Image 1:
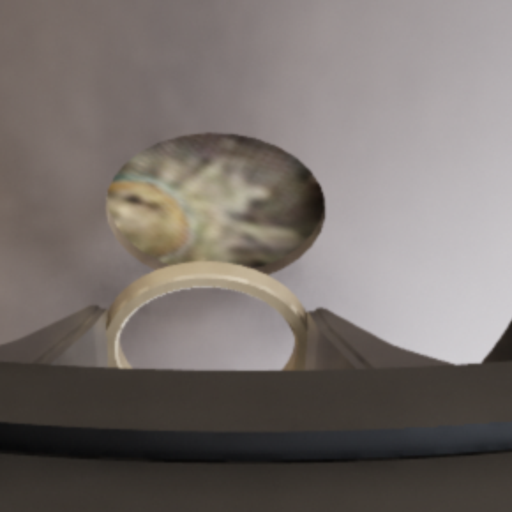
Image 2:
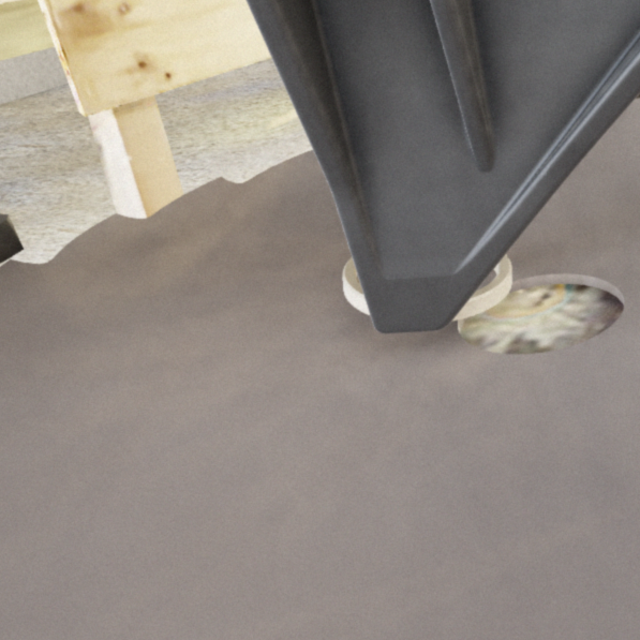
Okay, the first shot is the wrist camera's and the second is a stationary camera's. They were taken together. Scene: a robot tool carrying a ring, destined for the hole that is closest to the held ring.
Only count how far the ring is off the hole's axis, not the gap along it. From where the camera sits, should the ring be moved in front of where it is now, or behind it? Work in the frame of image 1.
in front

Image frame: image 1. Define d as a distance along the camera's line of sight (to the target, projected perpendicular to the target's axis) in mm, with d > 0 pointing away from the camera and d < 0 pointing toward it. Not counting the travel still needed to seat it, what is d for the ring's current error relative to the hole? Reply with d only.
19.8

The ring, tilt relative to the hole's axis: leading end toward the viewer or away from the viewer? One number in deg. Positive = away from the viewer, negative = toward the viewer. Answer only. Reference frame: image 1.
9

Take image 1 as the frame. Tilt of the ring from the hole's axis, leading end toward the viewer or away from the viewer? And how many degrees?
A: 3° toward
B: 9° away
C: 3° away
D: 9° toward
B

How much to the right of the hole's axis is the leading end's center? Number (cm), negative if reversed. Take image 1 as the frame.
-0.05
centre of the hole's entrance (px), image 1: (215, 213)
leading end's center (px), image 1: (207, 338)
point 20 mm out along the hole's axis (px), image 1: (211, 324)
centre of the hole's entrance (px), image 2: (540, 310)
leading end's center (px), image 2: (428, 282)
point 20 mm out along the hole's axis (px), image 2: (523, 209)
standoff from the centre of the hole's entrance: 0.71 cm
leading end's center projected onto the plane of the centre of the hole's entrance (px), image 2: (436, 317)
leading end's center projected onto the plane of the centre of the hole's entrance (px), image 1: (208, 302)

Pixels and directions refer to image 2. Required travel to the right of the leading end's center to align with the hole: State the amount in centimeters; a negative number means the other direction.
1.90

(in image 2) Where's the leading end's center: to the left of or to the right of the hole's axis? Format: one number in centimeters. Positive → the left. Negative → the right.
1.90
